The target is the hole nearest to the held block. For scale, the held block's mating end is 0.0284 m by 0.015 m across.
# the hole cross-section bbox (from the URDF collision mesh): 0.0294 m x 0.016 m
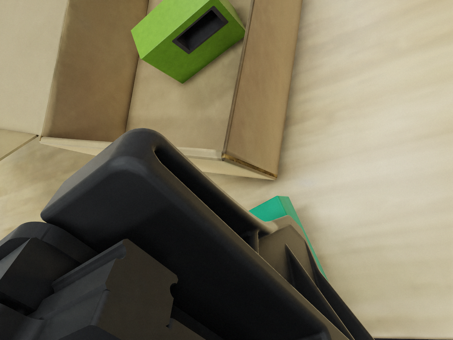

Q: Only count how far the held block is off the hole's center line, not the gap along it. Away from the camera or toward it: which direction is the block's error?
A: Away from the camera.

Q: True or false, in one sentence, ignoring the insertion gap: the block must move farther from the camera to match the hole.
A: False, it must not move farther from the camera.

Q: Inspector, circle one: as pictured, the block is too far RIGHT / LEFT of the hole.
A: Left

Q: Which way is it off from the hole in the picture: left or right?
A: Left

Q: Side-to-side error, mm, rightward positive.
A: -8.4 mm
